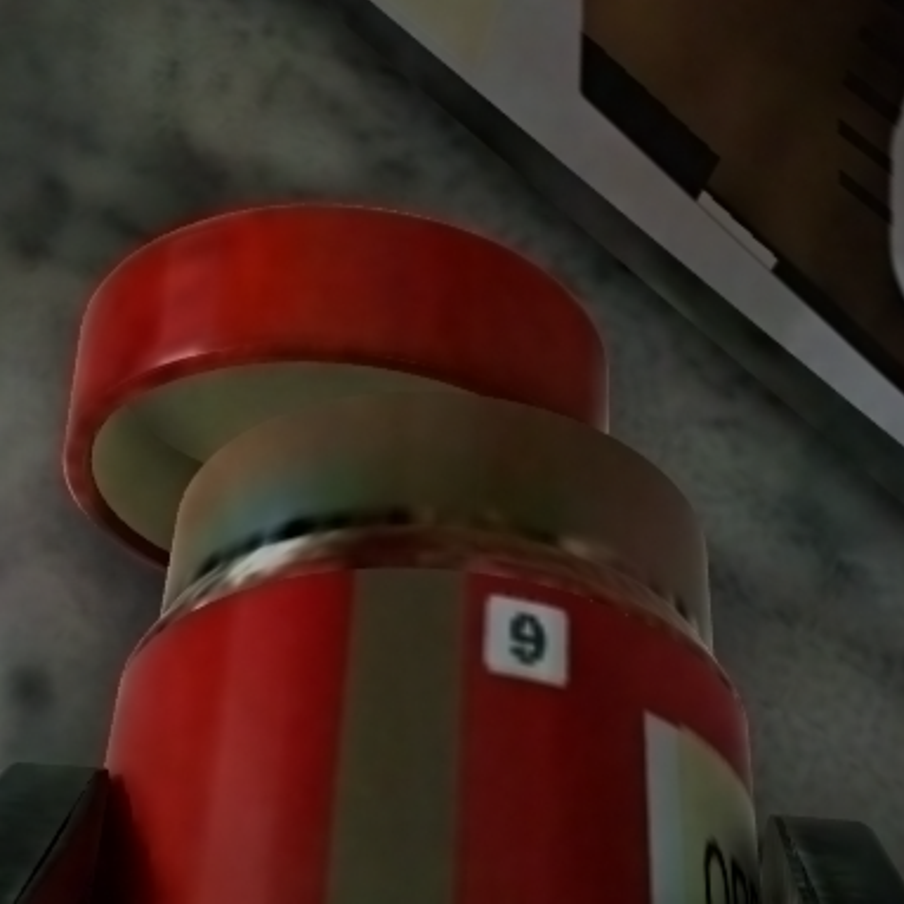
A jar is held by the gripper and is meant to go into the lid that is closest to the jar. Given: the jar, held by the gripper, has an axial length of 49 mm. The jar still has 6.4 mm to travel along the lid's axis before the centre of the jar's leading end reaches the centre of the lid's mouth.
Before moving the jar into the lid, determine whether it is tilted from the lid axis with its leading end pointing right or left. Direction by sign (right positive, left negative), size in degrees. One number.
1
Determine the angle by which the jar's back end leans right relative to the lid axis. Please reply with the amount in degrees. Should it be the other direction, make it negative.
-1
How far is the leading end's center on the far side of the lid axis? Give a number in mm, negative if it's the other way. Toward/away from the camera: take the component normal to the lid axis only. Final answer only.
-3.5
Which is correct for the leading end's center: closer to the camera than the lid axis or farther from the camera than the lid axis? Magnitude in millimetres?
closer, 3.5 mm
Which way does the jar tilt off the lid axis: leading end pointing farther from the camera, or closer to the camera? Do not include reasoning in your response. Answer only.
farther
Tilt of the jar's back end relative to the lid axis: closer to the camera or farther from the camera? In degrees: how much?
closer, 7°
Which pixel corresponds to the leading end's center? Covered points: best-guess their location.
(439, 557)
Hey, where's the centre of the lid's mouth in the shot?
(334, 497)
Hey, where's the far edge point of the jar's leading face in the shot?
(425, 693)
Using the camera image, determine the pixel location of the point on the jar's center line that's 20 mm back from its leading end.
(426, 807)
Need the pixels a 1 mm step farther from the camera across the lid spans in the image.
6.0
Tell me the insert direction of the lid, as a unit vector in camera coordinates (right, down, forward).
[0.05, -0.78, 0.63]
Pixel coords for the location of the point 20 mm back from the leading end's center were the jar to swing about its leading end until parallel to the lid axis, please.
(429, 822)
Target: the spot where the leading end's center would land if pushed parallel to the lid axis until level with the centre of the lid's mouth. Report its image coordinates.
(442, 482)
